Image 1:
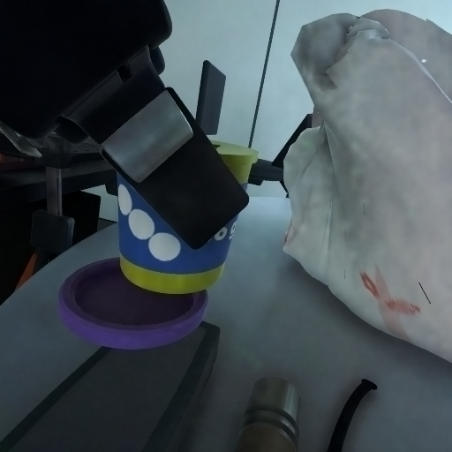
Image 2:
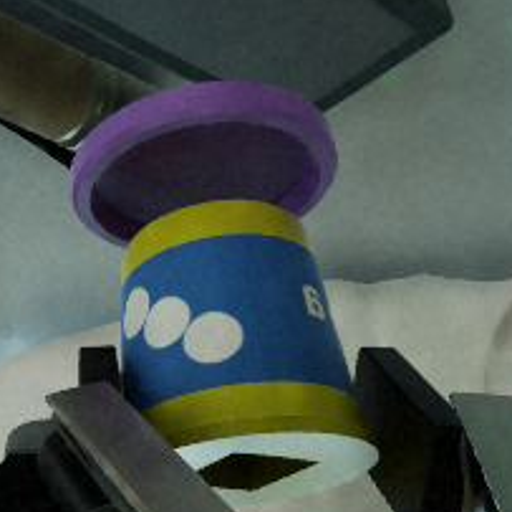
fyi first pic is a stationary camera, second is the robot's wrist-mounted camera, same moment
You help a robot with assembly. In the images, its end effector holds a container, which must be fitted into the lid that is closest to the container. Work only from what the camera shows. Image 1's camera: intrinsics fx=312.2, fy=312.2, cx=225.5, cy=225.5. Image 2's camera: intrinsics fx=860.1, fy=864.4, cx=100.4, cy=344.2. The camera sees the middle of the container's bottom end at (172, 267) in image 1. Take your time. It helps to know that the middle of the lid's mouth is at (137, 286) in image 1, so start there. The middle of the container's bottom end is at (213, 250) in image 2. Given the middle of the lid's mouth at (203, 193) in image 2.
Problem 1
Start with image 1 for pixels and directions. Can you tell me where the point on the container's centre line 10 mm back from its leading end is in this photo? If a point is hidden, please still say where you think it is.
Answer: (174, 243)
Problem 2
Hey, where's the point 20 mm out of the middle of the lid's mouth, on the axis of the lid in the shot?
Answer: (142, 235)
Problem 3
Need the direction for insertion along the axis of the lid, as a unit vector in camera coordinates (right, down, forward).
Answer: [-0.17, 0.93, 0.32]
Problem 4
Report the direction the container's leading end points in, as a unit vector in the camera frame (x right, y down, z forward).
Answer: [-0.13, 0.93, 0.33]
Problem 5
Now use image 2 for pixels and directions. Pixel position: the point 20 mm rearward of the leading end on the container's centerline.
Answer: (225, 339)
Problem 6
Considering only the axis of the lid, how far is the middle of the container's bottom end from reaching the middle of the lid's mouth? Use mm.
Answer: 6 mm
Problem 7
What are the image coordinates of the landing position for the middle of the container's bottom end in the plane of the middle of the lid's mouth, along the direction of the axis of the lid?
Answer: (210, 226)
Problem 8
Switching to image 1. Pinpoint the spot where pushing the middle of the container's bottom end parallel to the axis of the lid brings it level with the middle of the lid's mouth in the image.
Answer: (170, 281)
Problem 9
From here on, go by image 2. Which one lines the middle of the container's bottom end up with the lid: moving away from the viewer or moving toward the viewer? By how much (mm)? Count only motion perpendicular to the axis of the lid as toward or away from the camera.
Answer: 13 mm toward
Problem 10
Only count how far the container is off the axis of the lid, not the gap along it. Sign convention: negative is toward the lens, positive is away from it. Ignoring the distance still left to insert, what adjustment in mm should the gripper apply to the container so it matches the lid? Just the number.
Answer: -13
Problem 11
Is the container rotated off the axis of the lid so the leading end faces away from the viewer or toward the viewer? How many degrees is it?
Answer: 2 degrees away
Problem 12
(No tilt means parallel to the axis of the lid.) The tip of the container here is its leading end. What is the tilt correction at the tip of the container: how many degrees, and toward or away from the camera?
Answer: 2° toward the camera
